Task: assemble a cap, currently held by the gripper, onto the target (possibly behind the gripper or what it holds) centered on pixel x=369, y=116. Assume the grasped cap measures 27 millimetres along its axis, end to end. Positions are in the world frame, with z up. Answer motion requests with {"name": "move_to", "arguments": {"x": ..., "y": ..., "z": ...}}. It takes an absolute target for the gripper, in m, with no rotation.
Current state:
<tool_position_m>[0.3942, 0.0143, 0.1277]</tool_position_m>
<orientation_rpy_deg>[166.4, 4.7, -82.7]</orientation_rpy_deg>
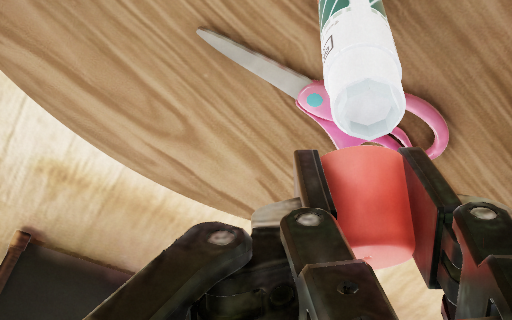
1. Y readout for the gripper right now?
0.0143

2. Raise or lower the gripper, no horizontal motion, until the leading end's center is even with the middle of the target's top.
{"name": "move_to", "arguments": {"x": 0.3942, "y": 0.0143, "z": 0.1026}}

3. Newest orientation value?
[166.4, 4.7, -82.7]
